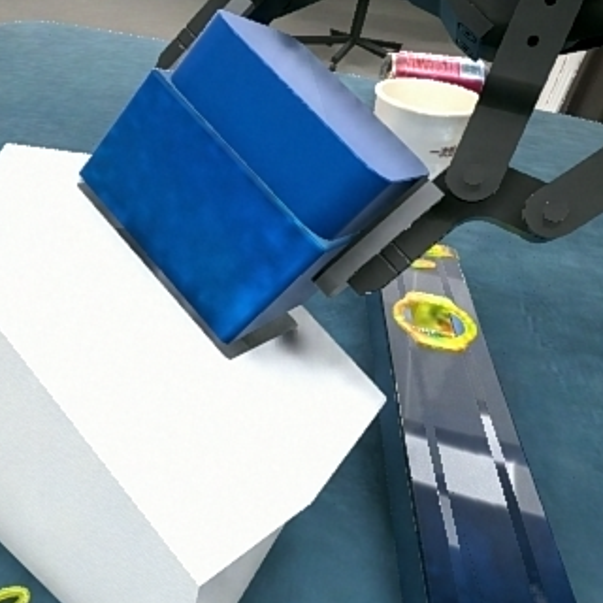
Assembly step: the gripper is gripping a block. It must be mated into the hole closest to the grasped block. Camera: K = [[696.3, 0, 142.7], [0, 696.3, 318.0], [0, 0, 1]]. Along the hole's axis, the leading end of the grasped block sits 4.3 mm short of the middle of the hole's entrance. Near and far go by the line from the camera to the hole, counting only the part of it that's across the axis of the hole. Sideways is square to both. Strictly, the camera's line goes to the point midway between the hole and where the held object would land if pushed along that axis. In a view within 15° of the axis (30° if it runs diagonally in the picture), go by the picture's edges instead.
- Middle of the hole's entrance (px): (197, 261)
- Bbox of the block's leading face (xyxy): [75, 165, 308, 346]
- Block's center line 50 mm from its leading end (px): (321, 110)
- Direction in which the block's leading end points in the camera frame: [-0.57, 0.63, 0.53]
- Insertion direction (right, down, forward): [-0.62, 0.66, 0.44]
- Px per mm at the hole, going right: 3.4
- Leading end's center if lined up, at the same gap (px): (207, 251)
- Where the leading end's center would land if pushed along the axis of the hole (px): (193, 251)
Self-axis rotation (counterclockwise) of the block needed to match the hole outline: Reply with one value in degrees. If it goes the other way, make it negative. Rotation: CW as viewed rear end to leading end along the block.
-0.6
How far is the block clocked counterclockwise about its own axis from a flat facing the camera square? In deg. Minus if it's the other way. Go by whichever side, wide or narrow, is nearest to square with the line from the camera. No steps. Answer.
-15.4
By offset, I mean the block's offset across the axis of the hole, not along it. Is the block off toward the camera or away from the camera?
away from the camera
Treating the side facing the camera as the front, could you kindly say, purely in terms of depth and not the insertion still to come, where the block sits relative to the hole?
Behind it
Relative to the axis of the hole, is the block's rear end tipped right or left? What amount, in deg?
Left, 0.7°
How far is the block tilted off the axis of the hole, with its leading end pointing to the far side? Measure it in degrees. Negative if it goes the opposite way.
5.8
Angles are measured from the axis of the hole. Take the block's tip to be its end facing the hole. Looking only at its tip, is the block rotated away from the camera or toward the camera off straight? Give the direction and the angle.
Away from the camera, 5.8°
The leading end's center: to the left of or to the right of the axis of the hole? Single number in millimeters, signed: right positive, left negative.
-2.9
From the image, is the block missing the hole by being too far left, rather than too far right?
Yes
